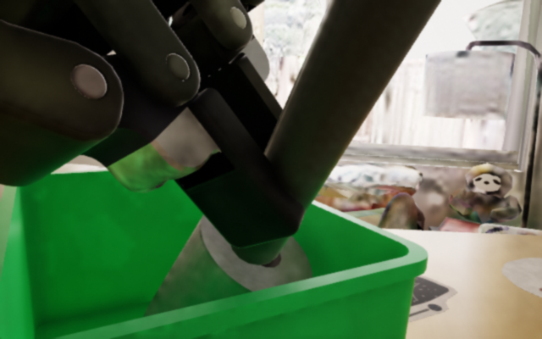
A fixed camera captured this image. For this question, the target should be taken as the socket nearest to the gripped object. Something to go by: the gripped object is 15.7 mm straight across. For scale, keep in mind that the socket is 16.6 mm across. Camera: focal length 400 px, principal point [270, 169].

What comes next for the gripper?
Tilt the gripped object's tail end 4° right and 22° away from the camera, pivoting on its leading end. Move the gripped object 2.1 mm right and 10.1 mm away from the camera. Then slide it straight in.
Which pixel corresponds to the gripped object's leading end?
[253, 243]
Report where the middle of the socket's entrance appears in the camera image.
[259, 247]
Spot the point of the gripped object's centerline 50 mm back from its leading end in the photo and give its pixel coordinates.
[319, 120]
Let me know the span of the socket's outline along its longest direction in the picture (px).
51 px
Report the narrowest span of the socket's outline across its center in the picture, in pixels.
28 px
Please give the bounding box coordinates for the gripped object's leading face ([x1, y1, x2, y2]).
[227, 221, 278, 267]
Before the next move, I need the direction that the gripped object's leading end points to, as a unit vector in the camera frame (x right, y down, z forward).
[-0.31, 0.65, 0.70]
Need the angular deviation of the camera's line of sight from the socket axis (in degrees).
57°
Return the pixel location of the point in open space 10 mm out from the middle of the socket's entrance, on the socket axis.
[274, 225]
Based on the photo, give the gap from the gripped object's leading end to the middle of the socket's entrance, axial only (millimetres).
6.7 mm
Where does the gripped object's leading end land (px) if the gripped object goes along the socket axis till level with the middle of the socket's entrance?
[243, 258]
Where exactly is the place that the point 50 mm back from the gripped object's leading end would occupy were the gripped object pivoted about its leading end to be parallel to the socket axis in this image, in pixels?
[351, 103]
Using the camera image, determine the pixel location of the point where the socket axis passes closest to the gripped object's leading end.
[269, 233]
